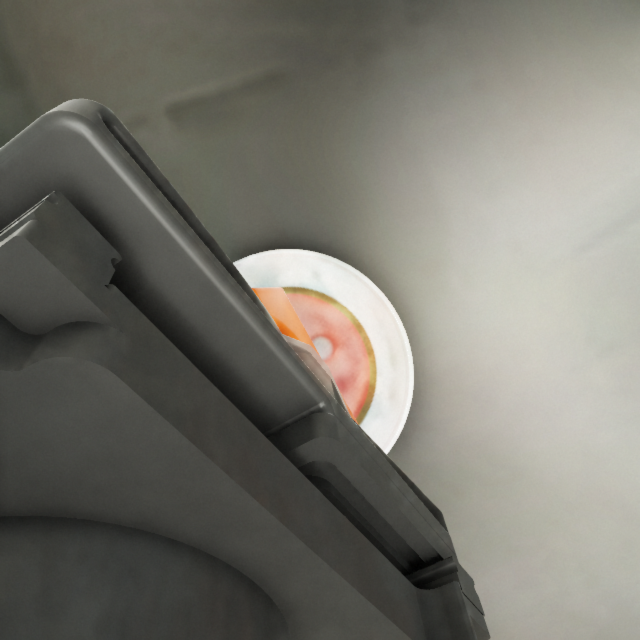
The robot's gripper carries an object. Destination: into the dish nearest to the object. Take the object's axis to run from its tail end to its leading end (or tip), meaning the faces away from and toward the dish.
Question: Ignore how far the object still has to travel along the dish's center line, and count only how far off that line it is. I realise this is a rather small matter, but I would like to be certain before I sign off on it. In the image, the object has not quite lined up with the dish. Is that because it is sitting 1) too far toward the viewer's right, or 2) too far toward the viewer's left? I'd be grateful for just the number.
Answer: 1
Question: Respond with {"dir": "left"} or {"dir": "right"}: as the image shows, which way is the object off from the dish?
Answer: {"dir": "right"}
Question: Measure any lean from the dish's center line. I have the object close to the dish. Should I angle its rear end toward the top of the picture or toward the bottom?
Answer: Top
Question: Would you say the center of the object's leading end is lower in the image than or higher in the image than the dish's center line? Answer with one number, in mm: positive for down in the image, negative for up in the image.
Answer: 3
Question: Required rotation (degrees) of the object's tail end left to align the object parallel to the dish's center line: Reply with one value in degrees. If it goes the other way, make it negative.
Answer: -4
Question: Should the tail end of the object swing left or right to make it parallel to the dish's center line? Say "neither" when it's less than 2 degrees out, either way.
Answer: right
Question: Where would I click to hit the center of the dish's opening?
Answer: (286,374)
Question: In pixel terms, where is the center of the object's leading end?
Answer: (289,383)
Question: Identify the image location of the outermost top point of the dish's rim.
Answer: (286,254)
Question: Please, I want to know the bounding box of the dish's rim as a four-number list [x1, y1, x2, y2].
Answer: [174, 255, 406, 493]
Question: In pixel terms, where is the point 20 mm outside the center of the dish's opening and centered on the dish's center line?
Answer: (272,381)
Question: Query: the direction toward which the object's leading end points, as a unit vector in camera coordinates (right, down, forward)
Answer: [0.23, -0.07, 0.97]
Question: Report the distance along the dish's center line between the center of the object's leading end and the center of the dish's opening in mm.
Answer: Hard to tell when looking along the axis: about 0 to 12 mm. A look from the side would settle it.
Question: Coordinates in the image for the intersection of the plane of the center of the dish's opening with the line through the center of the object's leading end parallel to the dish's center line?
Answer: (291,382)
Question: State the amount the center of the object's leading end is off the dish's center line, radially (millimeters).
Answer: 3
